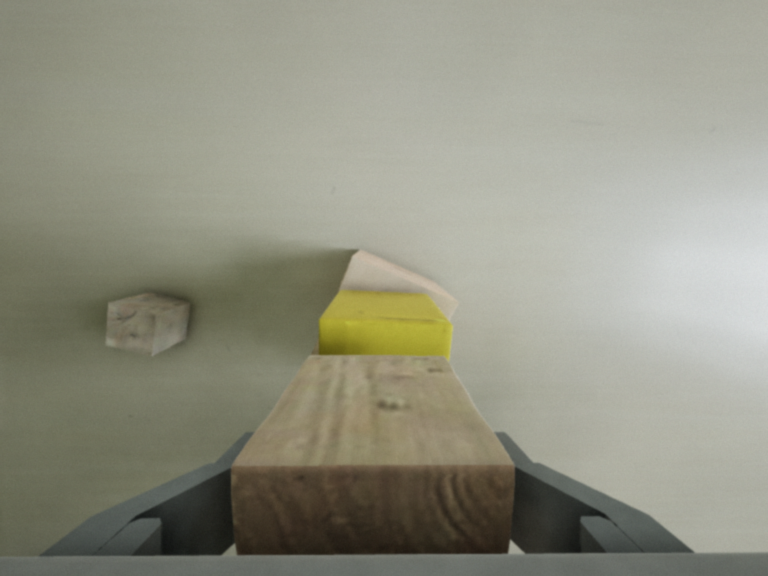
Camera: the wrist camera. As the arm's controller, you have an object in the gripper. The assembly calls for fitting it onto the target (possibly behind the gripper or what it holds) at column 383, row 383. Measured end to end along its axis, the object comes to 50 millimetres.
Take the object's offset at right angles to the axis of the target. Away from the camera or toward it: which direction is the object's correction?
Toward the camera.
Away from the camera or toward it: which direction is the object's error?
Away from the camera.
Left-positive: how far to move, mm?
-2.7 mm
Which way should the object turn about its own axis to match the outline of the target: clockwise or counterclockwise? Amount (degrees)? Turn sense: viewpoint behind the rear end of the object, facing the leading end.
Clockwise, 2.3 degrees
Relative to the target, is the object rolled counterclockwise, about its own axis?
Yes
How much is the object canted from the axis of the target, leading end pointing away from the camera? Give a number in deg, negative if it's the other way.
4.5
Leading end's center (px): (376, 417)
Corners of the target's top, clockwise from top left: (317, 318), (454, 324), (441, 440), (317, 436)
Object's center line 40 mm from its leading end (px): (374, 529)
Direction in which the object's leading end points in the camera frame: [-0.02, -0.12, 0.99]
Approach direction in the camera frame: [-0.02, -0.20, 0.98]
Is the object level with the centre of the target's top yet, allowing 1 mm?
No
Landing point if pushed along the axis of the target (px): (377, 385)
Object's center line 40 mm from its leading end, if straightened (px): (374, 541)
